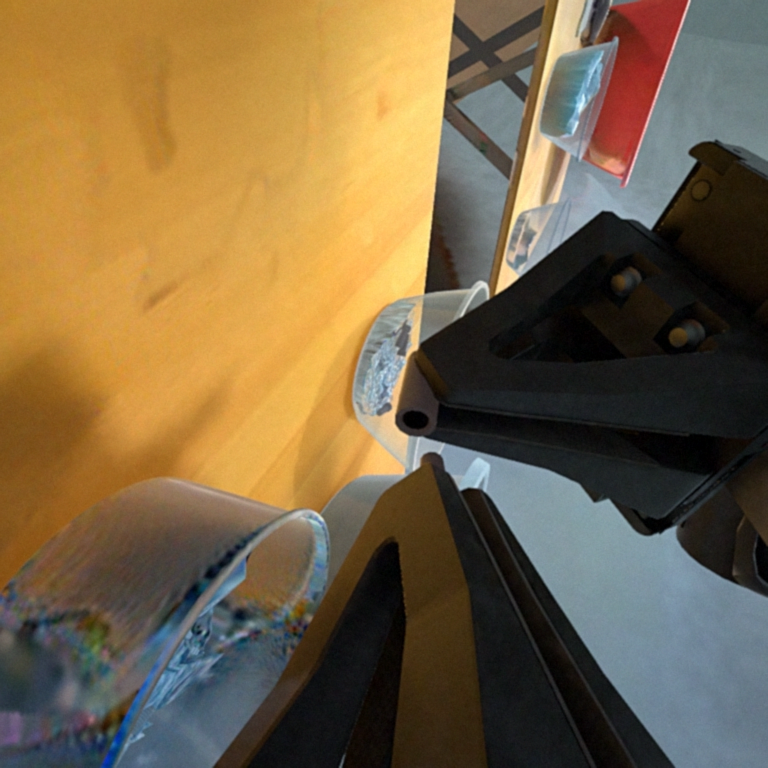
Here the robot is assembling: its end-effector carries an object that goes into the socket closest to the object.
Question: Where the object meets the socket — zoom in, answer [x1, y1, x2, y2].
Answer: [380, 390, 480, 490]
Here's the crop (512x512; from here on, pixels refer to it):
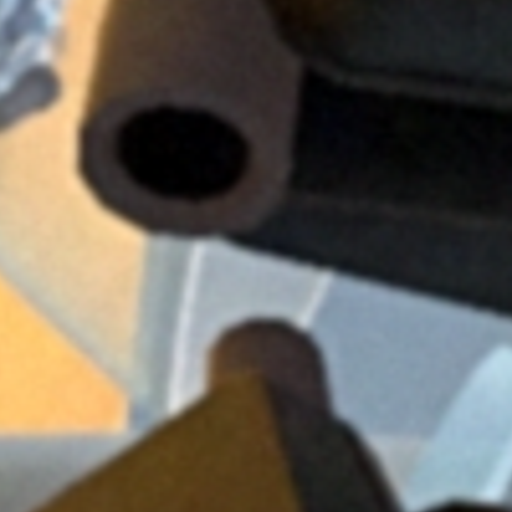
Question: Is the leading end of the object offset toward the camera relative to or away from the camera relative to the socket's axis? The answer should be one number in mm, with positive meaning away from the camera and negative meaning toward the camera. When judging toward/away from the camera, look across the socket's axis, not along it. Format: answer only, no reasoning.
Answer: 3
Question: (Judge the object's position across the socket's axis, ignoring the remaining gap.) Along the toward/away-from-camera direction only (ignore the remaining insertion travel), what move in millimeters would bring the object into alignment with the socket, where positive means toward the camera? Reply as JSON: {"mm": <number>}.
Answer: {"mm": 3}
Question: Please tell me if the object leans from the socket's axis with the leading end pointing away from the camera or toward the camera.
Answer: away
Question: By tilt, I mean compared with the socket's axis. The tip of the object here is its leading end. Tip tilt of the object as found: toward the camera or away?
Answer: As found, the tip is tilted 11.5° away from the camera.
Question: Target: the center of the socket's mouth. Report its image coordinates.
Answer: (180, 164)
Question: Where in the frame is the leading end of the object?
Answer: (264, 364)
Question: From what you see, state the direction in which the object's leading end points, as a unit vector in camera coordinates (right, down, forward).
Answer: [0.03, -0.47, 0.88]
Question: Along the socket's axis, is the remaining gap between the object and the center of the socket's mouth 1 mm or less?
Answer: no
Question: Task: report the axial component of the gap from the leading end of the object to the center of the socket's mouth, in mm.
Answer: 7
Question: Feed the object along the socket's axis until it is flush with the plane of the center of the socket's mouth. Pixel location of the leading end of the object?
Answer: (282, 234)
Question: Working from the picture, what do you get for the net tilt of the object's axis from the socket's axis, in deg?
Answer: 13.5
